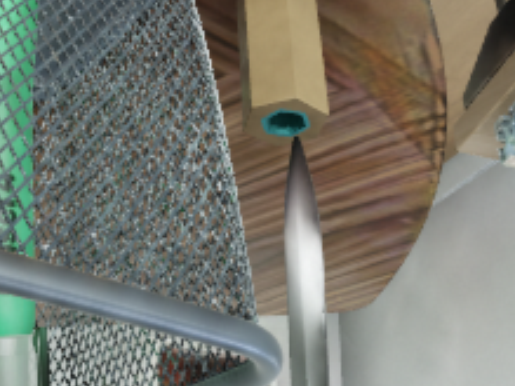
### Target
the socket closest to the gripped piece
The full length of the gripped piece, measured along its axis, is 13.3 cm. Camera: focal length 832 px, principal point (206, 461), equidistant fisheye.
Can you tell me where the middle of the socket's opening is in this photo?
(285, 123)

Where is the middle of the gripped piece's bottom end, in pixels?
(296, 137)

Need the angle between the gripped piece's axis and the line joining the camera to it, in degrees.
62°

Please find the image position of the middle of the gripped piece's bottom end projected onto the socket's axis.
(286, 131)

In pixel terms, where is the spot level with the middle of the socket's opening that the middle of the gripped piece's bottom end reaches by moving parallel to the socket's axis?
(295, 129)

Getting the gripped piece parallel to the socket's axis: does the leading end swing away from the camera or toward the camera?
away

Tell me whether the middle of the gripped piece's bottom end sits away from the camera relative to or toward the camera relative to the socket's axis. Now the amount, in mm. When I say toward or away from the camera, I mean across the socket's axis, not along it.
away, 3.0 mm

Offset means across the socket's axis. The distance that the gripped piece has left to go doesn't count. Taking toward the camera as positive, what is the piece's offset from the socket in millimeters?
-3.0 mm
